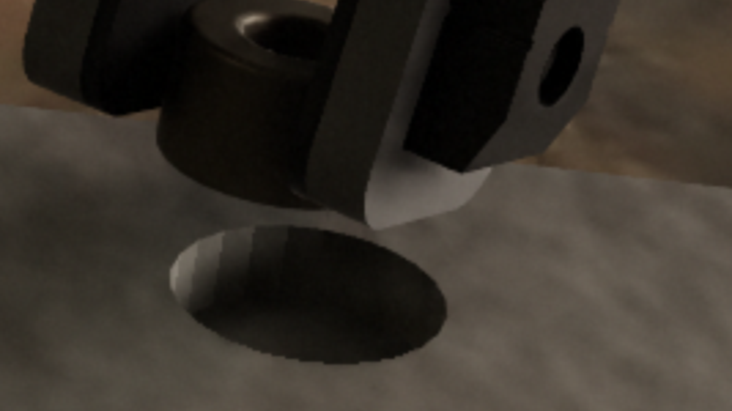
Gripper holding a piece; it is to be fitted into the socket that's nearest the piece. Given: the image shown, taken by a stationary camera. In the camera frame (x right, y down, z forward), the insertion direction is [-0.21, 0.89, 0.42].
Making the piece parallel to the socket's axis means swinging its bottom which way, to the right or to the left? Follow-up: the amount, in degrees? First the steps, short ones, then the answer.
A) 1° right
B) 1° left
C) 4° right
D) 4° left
Bottom at [265, 164]
10 mm back along its center line: [294, 43]
If it were straight, that would be at [284, 46]
The difference has a component of 9.1 px to the right
At about 13.56 px/mm, that's 9.1 / 13.56 = 0.7 mm
Its upper end leans asin(0.7 / 10) = 4° that way, so its bottom points to the left
=> C

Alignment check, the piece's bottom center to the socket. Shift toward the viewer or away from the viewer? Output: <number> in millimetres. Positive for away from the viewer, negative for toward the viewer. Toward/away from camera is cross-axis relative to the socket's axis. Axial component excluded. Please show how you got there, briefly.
Bottom at [265, 164], socket at [309, 293]
Gap along the axis ≈ 4.4 mm
Pushed straight in, it lands at [257, 215]
Its miss has a component of 68.8 px away from the viewer
Scale that way ≈ 6.36 px/mm
Offset = 68.8 / 6.36 = 10.8 mm
=> -10.8
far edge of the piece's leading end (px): [272, 122]
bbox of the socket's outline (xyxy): [170, 225, 447, 363]
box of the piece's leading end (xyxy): [153, 116, 376, 213]
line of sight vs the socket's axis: 61°
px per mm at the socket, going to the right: 13.7
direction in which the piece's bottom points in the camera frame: [-0.27, 0.91, 0.32]
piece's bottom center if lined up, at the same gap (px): [318, 241]
